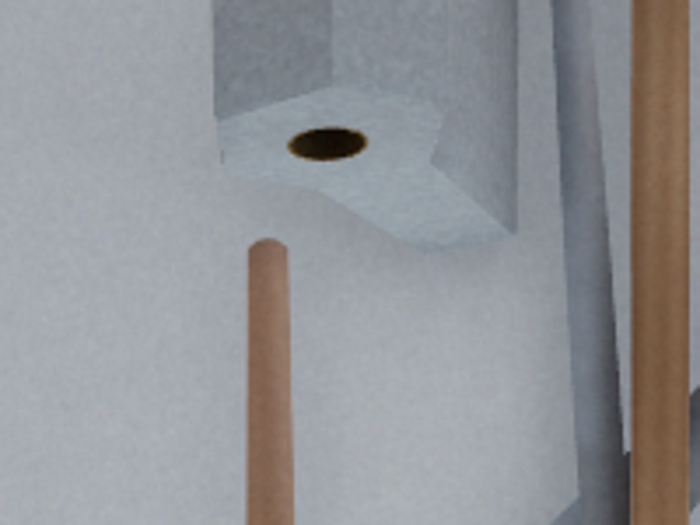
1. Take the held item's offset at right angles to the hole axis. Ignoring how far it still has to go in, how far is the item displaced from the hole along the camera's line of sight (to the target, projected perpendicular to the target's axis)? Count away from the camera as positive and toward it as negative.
-4.4 mm
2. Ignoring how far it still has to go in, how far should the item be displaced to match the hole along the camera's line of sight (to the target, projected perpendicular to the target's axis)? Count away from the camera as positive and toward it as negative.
+4.4 mm
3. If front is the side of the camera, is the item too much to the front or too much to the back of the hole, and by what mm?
Too much to the front, 4.4 mm.
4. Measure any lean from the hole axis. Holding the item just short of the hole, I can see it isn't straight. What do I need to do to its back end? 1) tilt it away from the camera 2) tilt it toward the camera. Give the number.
1
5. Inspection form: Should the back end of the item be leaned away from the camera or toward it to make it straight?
The back end should be leaned 7° away from the camera.
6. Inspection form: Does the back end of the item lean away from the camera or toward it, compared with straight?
The back end leans 7° toward the camera.
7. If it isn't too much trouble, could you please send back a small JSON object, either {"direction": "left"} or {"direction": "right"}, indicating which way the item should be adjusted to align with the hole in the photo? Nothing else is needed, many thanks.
{"direction": "right"}
